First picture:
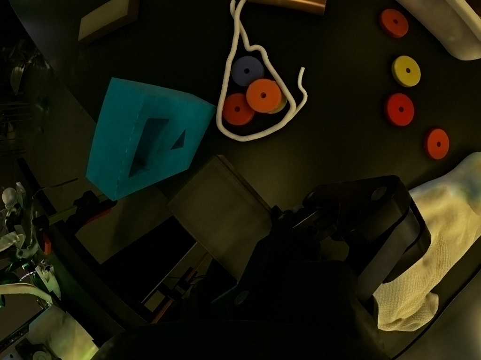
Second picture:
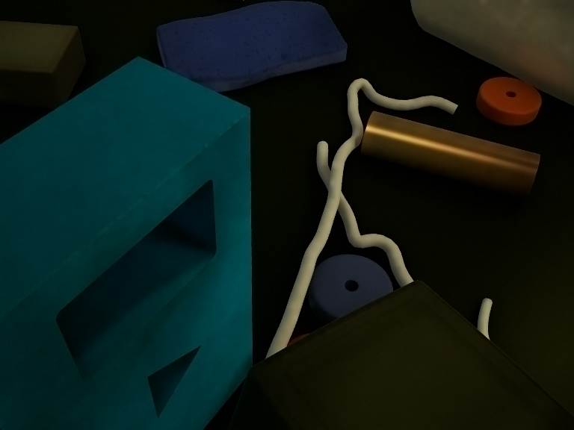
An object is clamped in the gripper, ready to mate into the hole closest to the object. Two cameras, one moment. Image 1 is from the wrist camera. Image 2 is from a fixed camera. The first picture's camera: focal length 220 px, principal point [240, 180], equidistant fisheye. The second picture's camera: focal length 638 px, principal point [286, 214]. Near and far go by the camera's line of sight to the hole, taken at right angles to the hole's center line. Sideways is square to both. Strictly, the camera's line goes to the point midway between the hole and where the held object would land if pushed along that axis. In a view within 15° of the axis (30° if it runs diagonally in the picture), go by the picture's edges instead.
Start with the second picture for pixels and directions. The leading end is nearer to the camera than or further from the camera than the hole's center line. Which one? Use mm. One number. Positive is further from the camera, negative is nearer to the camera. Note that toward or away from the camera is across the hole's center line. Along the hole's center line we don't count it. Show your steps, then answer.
The second picture: leading end at [322, 357], hole at [149, 279]
The first picture: leading end at [193, 177], hole at [148, 147]
Let g be the gap along the axis, d the offset away from the second picture's camera, and s the offset downward in the second picture
s ≈ -5.7 mm
In the second picture it looks 40.3 mm out along the axis: 0.87 g + 0.48 d + 0.01 s = 40.3
In the first picture it looks 0.2 mm across the axis (down is positive): -0.8 d + 0.61 s = 0.2
Solving: g = 48.9 mm, d = -4.6 mm
Final answer: -4.6

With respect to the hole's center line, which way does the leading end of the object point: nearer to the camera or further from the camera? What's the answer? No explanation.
Further

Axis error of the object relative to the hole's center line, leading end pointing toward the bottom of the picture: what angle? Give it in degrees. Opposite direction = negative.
-16

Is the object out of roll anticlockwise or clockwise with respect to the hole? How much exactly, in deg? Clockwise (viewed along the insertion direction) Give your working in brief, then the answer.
Across its leading end, its midline runs from [228, 408] to [397, 316]
Matched to the hole, that would run from [226, 422] to [403, 301]
So it's rolled about 13° clockwise
Final answer: Clockwise, 13 degrees
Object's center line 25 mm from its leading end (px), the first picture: [216, 203]
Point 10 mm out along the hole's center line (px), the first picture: [157, 153]
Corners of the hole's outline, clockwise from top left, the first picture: [147, 118], [170, 118], [150, 170], [127, 178]
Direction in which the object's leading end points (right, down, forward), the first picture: [-0.67, -0.74, -0.02]
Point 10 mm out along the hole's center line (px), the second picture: [179, 298]
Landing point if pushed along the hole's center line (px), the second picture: [154, 255]
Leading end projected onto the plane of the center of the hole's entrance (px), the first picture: [144, 145]

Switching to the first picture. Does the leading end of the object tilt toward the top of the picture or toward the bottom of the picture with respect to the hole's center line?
Up

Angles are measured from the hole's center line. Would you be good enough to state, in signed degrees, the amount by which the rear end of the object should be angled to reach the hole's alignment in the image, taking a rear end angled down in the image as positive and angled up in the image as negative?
-16°
